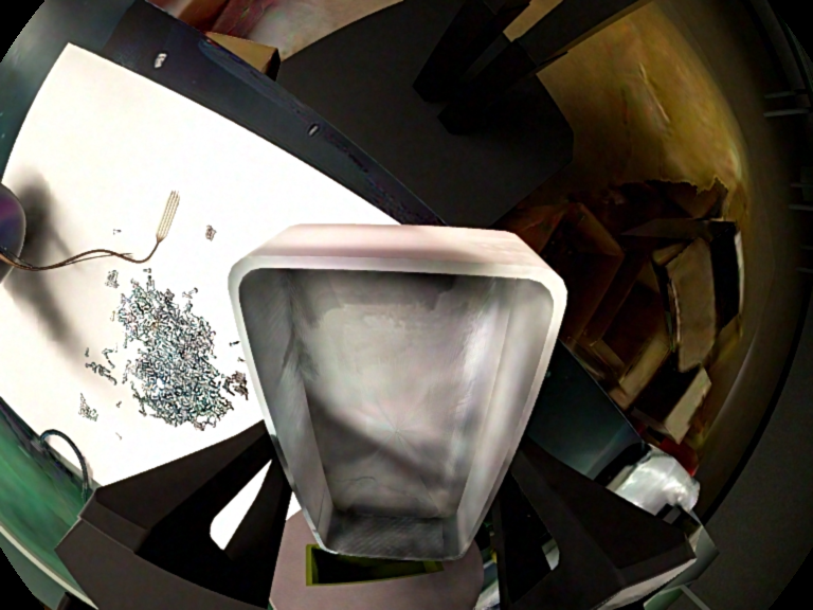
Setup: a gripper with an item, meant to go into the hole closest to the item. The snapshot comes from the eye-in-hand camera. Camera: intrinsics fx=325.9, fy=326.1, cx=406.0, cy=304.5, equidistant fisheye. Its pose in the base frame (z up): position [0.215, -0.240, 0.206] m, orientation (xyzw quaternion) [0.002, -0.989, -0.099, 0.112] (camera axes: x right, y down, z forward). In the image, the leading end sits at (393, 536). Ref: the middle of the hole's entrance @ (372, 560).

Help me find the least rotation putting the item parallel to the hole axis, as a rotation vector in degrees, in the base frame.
[15, 0, -3]

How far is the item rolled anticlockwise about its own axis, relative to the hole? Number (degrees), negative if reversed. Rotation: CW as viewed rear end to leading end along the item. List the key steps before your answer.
Across its leading end, its midline runs from (332, 530) to (454, 537)
Matched to the hole, that would run from (332, 543) to (451, 524)
So it's rolled about 14° clockwise
Answer: -14

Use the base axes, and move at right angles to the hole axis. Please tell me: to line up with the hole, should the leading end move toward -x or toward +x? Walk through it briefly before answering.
Move to the right ≈ -11.4 mm, along [-0.99, 0.00, 0.14]
Move away from the viewer ≈ 4.1 mm, along [-0.14, 0.00, -0.99]
x: -11.4 × -0.99 + 4.1 × -0.14 = 10.7 mm
Answer: +x

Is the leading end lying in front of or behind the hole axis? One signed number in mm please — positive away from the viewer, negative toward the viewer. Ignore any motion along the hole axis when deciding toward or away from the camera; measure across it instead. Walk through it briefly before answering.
Leading end at (393, 536), hole at (372, 560)
Gap along the axis ≈ 29.0 mm
Pushed straight in, it lands at (393, 565)
Its miss has a component of 5.6 px toward the viewer
Scale that way ≈ 1.37 px/mm
Offset = 5.6 / 1.37 = 4.1 mm
Answer: -4.1

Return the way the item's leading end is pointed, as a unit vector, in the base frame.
[-0.05, 0.96, -0.26]

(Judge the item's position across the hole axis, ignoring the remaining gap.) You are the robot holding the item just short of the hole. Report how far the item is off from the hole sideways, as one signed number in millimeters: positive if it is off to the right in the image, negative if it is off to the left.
+11.4 mm

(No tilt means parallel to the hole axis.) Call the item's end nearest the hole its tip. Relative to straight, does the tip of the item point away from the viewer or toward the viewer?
away

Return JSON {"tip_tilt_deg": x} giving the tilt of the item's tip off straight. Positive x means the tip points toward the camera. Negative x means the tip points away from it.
{"tip_tilt_deg": -15}

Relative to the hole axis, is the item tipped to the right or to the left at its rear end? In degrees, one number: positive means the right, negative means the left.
-1

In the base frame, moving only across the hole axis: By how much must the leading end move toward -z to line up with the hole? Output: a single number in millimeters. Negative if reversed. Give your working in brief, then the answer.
Move to the right ≈ -11.4 mm, along [-0.99, 0.00, 0.14]
Move away from the viewer ≈ 4.1 mm, along [-0.14, 0.00, -0.99]
z: -11.4 × 0.14 + 4.1 × -0.99 = -5.7 mm
Answer: 5.7
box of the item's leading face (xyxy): [328, 508, 455, 560]
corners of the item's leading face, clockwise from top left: (337, 508), (453, 515), (455, 560), (328, 552)
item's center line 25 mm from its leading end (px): (393, 515)
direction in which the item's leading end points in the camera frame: [-0.03, 0.89, 0.45]
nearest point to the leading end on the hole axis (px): (369, 530)
